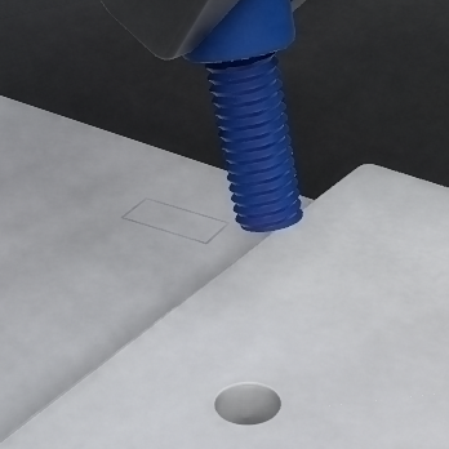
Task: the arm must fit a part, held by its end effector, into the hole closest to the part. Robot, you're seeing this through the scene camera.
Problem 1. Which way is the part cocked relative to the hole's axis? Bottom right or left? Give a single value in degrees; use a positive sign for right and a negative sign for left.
10
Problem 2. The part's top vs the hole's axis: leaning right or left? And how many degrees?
left, 10°
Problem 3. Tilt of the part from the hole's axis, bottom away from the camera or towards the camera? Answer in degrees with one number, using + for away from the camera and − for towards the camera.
-9
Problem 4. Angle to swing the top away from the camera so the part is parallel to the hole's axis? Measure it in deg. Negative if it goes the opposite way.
-9
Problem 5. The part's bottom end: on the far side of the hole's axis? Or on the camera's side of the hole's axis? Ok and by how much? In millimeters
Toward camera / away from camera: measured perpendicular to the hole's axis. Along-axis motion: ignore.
camera's side, 0.6 mm
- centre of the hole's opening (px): [247, 402]
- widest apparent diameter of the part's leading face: 67 px
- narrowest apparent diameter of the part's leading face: 24 px
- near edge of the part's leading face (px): [269, 232]
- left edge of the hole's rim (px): [215, 403]
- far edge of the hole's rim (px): [247, 382]
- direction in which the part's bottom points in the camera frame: [0.11, 0.84, 0.54]
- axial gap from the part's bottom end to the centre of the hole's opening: 29.4 mm
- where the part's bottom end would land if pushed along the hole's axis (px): [270, 405]
